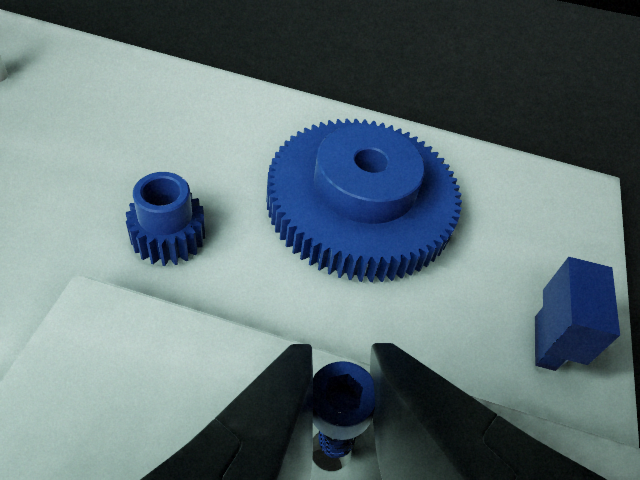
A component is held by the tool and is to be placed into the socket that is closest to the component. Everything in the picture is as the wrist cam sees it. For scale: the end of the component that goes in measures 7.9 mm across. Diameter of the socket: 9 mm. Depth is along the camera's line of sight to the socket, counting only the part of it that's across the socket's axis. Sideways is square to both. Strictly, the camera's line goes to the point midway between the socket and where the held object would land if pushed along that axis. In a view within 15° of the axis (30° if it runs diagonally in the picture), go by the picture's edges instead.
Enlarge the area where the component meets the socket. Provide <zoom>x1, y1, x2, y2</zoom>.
<zoom>260, 340, 400, 480</zoom>
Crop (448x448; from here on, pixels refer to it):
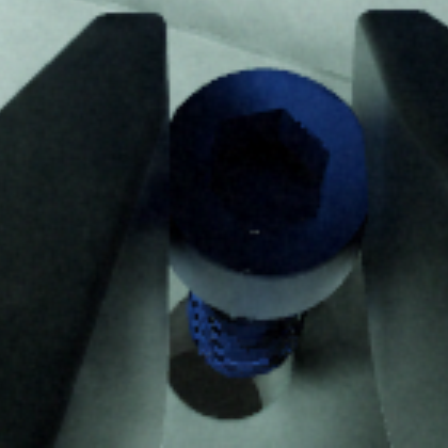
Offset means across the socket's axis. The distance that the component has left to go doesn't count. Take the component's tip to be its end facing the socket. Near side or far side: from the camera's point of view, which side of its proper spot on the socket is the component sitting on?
Far side
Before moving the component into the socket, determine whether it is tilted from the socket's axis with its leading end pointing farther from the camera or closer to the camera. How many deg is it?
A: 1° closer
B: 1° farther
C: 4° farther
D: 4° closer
C
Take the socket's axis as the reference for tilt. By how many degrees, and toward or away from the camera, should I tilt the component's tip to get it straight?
4 degrees, toward the camera.
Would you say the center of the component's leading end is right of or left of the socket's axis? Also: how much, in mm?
0.3 mm right
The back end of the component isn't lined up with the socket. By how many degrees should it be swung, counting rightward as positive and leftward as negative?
+4°
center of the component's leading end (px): [244, 318]
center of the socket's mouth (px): [226, 350]
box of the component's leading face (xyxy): [186, 260, 302, 377]
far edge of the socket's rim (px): [250, 290]
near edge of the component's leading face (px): [223, 374]
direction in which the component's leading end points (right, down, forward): [-0.02, 0.59, 0.81]
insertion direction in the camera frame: [-0.11, 0.61, 0.78]
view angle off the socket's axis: 19°
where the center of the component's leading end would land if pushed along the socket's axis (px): [240, 329]
